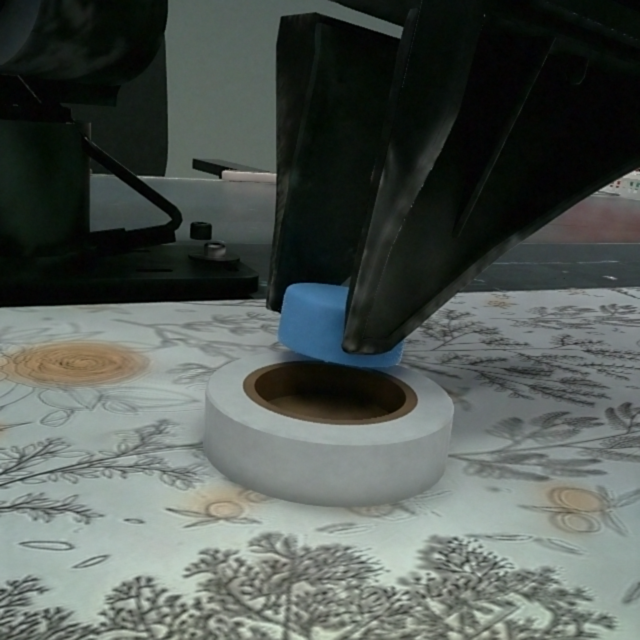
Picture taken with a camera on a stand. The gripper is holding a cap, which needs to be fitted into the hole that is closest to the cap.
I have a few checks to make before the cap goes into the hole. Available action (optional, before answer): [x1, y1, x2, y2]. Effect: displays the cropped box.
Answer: [210, 260, 470, 520]
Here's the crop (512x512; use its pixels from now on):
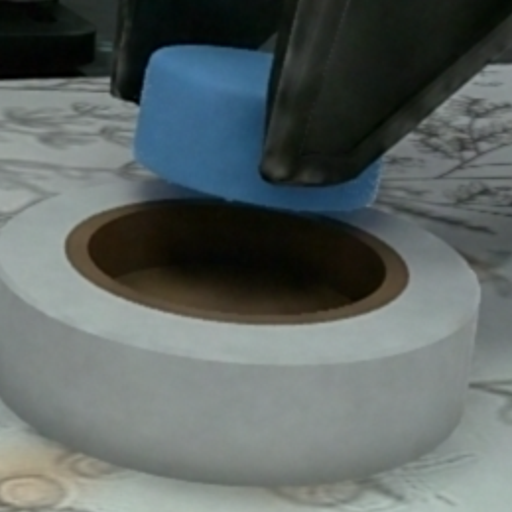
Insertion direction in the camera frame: [-0.08, 0.96, 0.27]
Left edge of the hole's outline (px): (88, 240)
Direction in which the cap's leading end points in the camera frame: [-0.17, 0.96, 0.20]
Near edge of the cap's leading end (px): (251, 205)
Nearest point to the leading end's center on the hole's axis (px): (240, 222)
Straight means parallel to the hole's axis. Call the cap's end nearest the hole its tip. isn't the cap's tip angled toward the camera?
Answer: yes
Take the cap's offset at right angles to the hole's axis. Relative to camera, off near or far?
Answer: Far
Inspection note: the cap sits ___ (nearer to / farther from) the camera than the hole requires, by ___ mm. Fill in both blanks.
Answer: Farther from, 19 mm
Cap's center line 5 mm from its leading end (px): (260, 137)
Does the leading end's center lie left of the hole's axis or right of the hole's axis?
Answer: Right
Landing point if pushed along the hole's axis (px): (250, 203)
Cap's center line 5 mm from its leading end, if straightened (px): (257, 138)
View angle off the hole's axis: 69°
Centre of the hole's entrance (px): (237, 254)
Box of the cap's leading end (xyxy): [131, 140, 375, 213]
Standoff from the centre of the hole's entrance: 0.4 cm
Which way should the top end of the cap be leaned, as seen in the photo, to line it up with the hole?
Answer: Left
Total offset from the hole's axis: 1.9 cm
